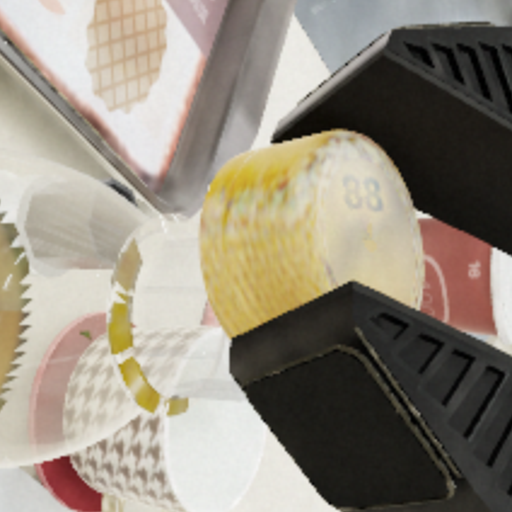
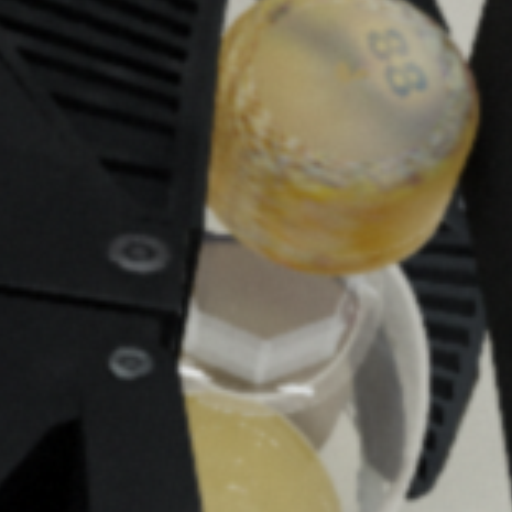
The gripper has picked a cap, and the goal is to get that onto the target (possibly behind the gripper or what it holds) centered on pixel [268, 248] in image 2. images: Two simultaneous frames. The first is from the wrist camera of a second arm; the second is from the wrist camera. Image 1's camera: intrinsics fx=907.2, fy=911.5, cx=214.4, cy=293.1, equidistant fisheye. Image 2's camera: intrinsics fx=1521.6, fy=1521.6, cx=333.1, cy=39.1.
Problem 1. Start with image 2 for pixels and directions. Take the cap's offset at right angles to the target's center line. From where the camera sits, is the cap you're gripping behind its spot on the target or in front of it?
Behind

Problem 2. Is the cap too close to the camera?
No.

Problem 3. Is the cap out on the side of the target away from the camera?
Yes

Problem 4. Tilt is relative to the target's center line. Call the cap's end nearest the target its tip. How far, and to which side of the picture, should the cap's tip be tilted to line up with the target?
3° to the right

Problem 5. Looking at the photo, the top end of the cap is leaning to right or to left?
right

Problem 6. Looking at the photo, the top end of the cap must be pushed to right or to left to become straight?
left

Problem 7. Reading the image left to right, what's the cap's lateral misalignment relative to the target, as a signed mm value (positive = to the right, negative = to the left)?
+4 mm

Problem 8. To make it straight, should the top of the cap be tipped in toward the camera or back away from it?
It should be tipped 12 degrees in toward the camera.

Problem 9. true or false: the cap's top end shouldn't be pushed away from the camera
true

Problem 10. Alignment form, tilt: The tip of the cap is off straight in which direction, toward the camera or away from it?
The tip is off straight by 12° toward the camera.
